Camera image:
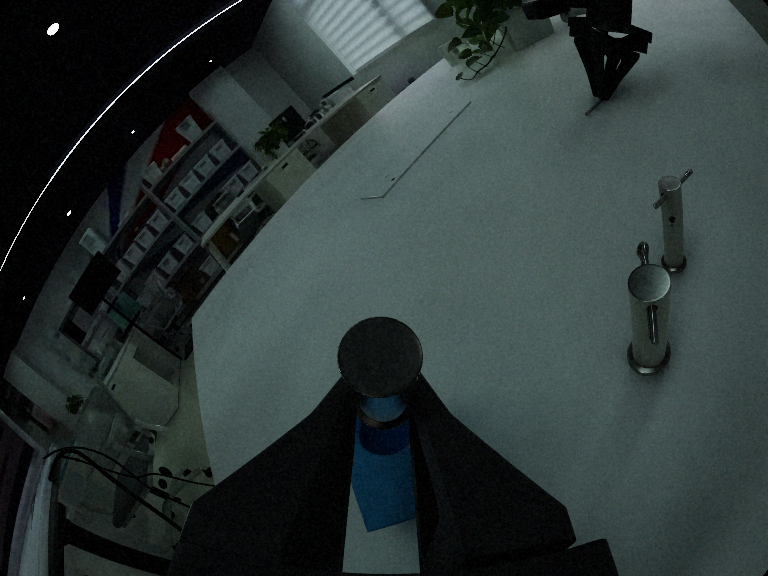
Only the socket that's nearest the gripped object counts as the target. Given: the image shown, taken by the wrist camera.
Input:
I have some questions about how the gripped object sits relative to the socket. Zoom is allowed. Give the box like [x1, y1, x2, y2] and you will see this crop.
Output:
[310, 280, 530, 500]
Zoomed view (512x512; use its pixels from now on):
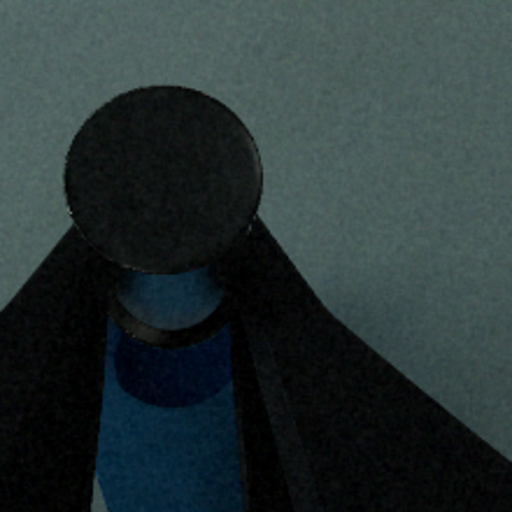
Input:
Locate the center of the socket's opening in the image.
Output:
(172, 336)
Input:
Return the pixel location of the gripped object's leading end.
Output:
(171, 277)
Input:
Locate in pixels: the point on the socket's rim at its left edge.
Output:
(99, 335)
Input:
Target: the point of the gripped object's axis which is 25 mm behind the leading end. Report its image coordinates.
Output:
(168, 251)
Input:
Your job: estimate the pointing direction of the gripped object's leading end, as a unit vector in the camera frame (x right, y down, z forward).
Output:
[0.01, 0.47, 0.88]
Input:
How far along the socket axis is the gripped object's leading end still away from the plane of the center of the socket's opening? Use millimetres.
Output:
Hard to tell from nearly end-on: roughly 9 to 25 mm. A look from the side would help.
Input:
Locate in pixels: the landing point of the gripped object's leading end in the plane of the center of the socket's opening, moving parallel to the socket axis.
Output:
(171, 294)
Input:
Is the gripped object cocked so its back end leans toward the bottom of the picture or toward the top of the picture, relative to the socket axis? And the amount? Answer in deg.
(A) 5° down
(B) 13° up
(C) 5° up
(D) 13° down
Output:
A
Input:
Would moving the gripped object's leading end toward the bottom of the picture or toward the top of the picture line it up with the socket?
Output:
down
